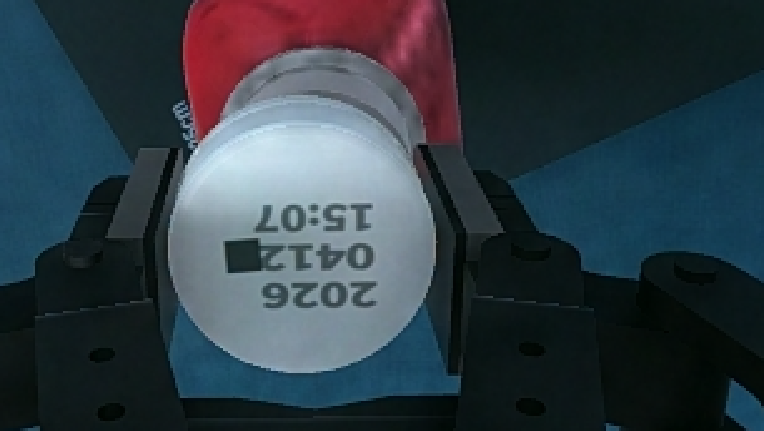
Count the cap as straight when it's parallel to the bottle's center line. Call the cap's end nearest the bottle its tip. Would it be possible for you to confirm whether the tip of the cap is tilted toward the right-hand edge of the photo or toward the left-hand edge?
It is tilted toward the left-hand edge.
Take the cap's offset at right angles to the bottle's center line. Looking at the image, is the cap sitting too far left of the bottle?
Yes
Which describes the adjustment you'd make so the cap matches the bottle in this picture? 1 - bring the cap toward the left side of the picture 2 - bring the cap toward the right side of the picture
2
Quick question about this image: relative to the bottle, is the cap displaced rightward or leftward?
It's displaced leftward.
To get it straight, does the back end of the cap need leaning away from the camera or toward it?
Away from the camera
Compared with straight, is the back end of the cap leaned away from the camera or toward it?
Toward the camera
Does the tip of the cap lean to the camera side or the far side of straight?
It leans to the far side, by 5.2°.
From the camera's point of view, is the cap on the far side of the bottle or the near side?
The far side
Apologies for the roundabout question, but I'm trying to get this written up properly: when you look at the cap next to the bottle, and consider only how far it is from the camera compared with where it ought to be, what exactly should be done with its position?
Move it closer to the camera
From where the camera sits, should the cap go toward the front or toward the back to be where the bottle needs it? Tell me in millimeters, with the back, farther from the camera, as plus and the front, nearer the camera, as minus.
-1.1 mm
